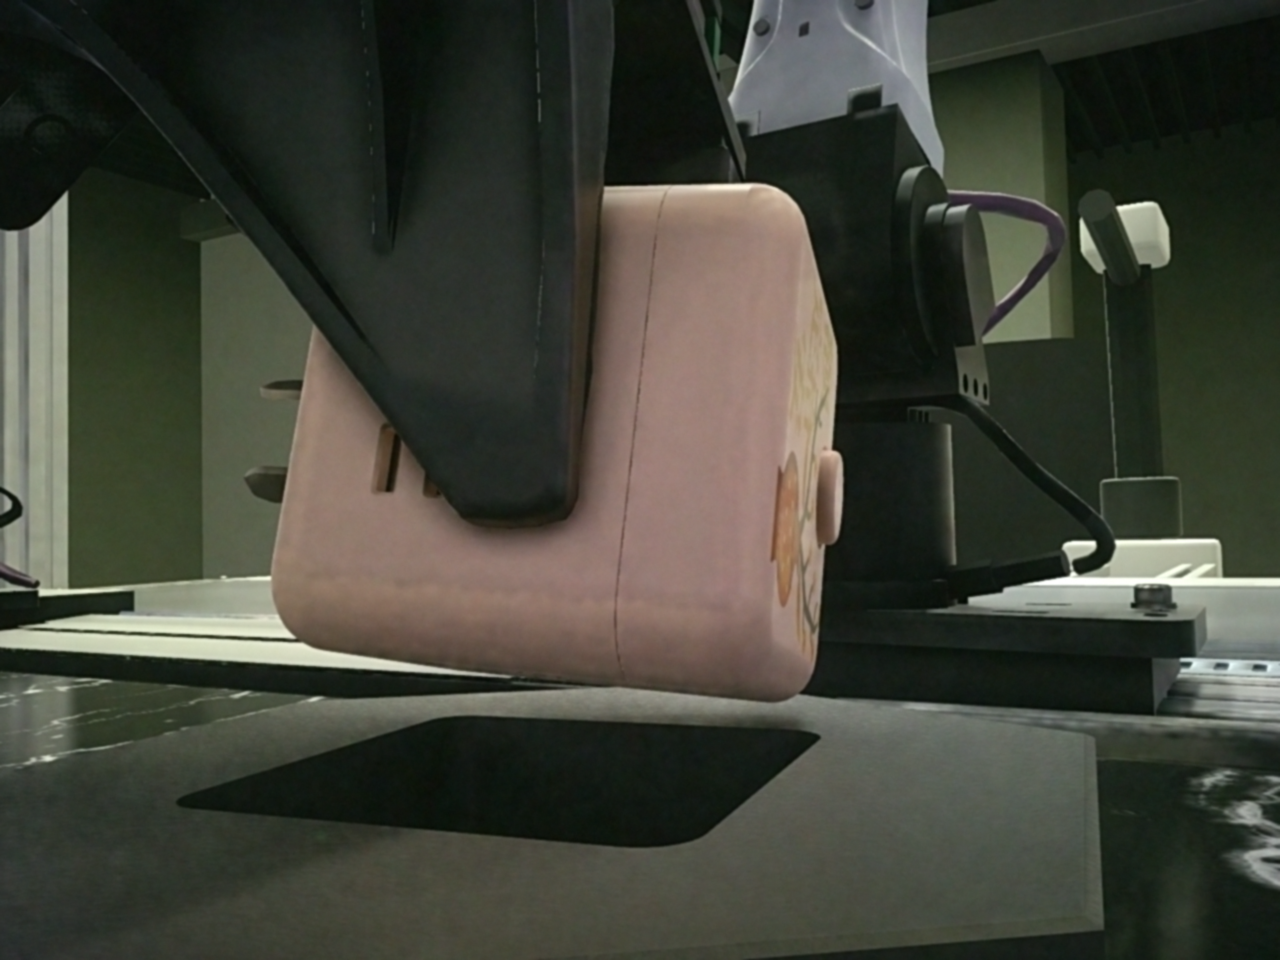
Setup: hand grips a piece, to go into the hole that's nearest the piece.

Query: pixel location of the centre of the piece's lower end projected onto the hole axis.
(531, 691)
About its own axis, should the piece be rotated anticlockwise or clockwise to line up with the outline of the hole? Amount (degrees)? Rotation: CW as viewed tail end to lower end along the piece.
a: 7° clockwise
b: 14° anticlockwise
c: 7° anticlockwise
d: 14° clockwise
a
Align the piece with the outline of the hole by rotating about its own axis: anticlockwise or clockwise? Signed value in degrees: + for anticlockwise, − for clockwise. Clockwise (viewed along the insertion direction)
-7
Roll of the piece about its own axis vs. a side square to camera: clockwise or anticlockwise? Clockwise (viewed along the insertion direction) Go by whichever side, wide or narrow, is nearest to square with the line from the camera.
Clockwise
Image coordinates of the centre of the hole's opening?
(532, 763)
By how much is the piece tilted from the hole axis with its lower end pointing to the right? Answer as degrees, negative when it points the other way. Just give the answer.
-8
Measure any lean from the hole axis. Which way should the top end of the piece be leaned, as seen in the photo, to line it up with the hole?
Left
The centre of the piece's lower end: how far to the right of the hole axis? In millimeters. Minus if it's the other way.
4.3
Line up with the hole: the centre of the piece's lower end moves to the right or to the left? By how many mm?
4.3 mm left
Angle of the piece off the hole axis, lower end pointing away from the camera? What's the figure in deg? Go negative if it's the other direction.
-8
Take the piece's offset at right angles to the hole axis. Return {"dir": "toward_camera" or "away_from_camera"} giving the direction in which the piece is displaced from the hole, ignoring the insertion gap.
{"dir": "away_from_camera"}
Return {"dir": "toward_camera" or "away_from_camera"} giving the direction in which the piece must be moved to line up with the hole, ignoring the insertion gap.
{"dir": "toward_camera"}
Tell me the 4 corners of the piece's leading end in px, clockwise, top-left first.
(273, 644), (743, 692), (799, 706), (449, 670)
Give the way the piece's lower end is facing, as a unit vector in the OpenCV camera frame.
[-0.11, 0.97, -0.20]
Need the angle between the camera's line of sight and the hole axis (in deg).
78
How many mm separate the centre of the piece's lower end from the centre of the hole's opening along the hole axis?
8.6 mm
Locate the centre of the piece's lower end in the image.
(565, 678)
